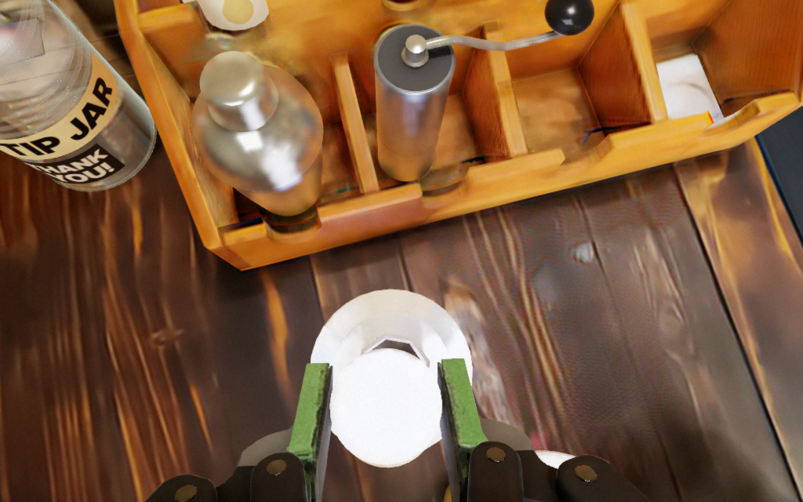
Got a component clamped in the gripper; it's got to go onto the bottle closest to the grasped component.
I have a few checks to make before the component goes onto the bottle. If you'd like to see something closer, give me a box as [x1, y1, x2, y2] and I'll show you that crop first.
[280, 242, 540, 502]
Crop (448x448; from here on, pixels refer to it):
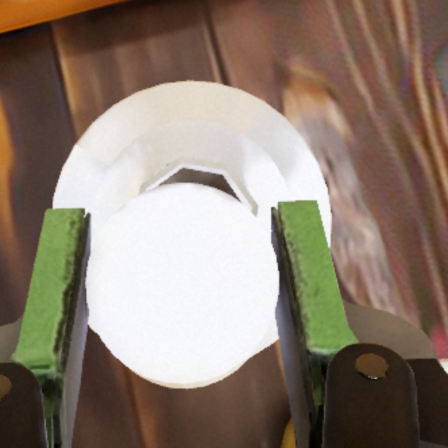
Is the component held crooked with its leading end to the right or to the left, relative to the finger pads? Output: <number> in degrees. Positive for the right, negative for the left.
+1
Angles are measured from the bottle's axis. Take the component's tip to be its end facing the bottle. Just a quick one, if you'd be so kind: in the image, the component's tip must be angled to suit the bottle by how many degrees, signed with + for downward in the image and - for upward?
-13°
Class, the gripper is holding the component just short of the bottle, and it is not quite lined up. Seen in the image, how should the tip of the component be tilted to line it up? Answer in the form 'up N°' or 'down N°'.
up 13°
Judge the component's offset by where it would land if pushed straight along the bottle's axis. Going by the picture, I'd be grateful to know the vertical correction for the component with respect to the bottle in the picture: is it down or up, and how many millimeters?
Up, 13 mm
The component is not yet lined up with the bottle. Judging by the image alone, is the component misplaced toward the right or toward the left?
Toward the left
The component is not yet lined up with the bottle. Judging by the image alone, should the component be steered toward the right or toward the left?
Toward the right
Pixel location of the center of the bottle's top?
[194, 221]
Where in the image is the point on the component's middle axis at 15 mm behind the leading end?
[182, 281]
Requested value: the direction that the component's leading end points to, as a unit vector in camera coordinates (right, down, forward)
[0.00, 0.45, 0.90]
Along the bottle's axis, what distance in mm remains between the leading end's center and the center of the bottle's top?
Can't tell exactly when looking along the axis: about 0 to 17 mm. A side view would settle it.
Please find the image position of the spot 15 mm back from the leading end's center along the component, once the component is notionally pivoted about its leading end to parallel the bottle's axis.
[185, 301]
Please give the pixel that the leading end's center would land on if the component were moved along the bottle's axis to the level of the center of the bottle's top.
[184, 287]
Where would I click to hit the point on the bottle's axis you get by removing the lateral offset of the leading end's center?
[195, 221]
